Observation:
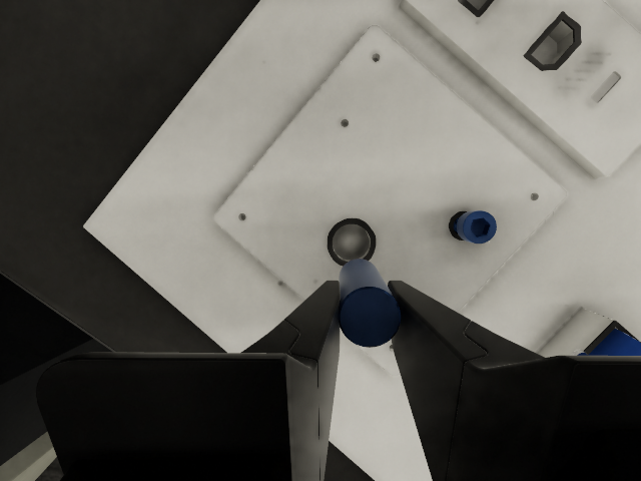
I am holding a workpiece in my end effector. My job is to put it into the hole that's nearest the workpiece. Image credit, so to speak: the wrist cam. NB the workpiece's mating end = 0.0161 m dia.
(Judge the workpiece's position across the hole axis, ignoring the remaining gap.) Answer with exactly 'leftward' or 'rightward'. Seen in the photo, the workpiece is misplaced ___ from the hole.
rightward
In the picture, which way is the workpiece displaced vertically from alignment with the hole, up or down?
Down
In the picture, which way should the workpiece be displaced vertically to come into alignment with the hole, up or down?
Up
